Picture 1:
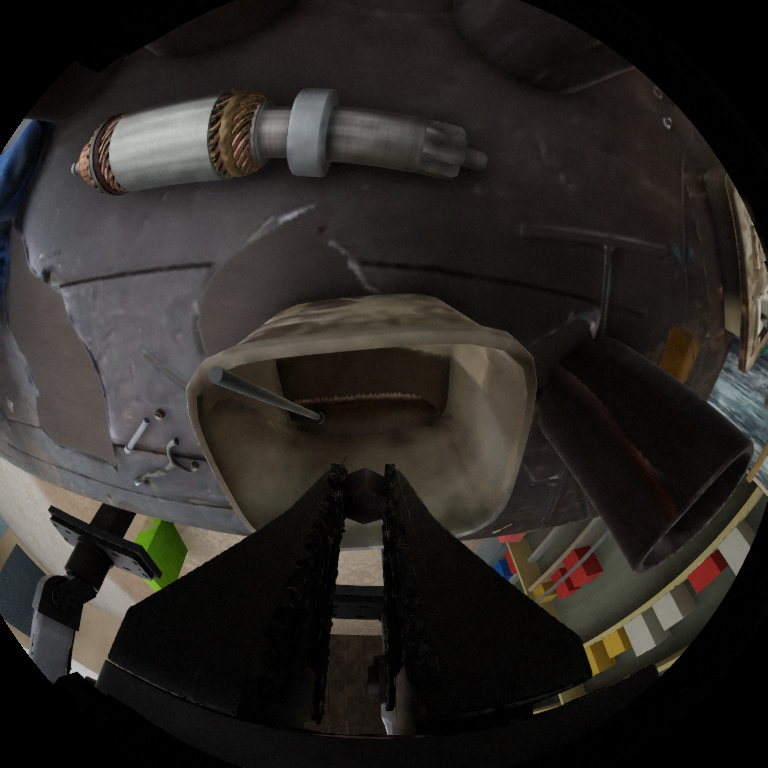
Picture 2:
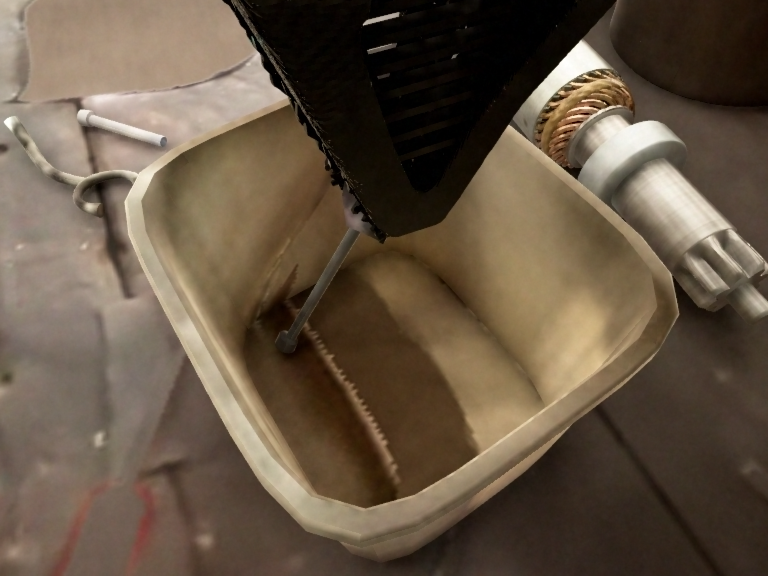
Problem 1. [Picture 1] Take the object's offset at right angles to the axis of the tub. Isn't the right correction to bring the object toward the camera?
No
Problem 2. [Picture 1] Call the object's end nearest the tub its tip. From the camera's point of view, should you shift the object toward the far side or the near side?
The far side
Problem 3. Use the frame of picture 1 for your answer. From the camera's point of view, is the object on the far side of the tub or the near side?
The near side
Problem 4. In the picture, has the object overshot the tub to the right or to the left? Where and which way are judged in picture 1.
It has overshot to the left.
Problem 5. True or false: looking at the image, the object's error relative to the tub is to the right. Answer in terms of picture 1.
False
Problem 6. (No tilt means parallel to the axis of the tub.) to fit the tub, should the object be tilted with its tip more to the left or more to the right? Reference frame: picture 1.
left
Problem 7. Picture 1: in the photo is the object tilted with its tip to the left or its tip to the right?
right
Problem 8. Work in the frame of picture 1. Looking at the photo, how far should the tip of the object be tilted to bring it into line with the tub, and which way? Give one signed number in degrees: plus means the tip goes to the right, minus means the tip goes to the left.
-4°
